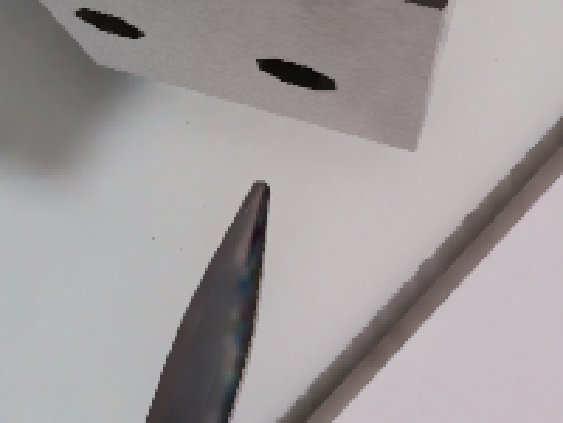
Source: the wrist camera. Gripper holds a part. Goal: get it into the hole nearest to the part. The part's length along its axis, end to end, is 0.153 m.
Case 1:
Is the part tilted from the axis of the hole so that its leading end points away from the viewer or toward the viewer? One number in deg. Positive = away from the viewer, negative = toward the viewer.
-2

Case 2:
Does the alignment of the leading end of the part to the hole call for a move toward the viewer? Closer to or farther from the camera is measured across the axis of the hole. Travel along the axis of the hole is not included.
No
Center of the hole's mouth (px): (296, 75)
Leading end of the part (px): (263, 181)
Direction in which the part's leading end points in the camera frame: [0.29, -0.92, 0.27]
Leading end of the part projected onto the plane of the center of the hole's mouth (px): (299, 66)
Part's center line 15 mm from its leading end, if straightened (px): (215, 336)
